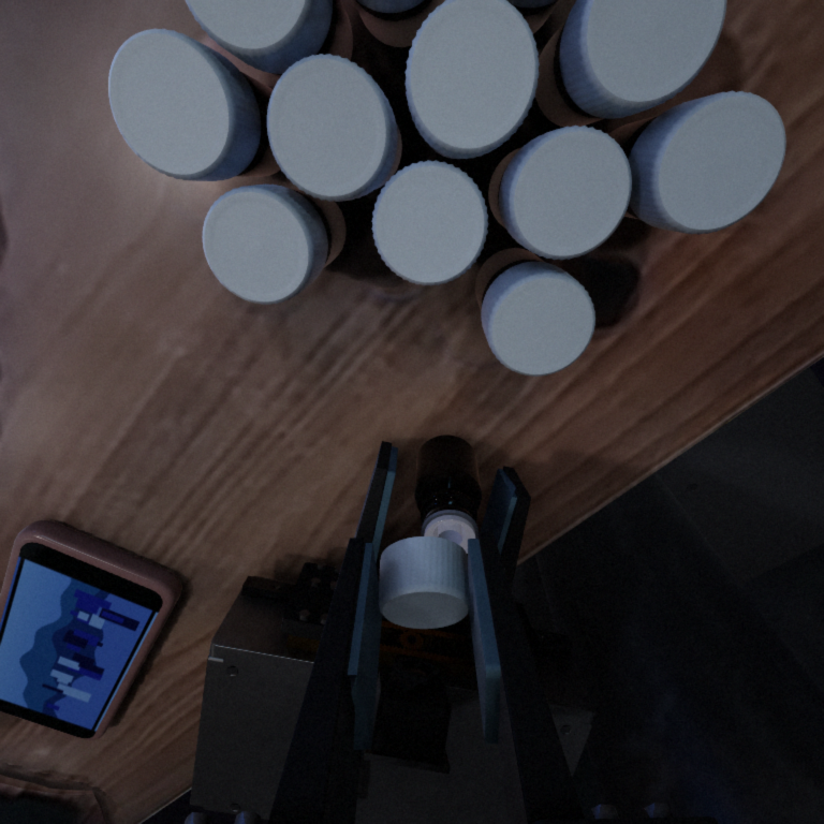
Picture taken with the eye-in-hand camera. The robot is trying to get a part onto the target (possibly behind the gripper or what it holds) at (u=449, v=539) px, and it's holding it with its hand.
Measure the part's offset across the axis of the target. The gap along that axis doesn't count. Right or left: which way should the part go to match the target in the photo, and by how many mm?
Right, 8.4 mm
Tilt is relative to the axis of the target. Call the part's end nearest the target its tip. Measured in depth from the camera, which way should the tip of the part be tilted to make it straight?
Away from the camera
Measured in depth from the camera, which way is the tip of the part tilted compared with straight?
Toward the camera
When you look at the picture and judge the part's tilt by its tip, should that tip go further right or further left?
The tip should go further right.
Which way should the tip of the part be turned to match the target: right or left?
Right
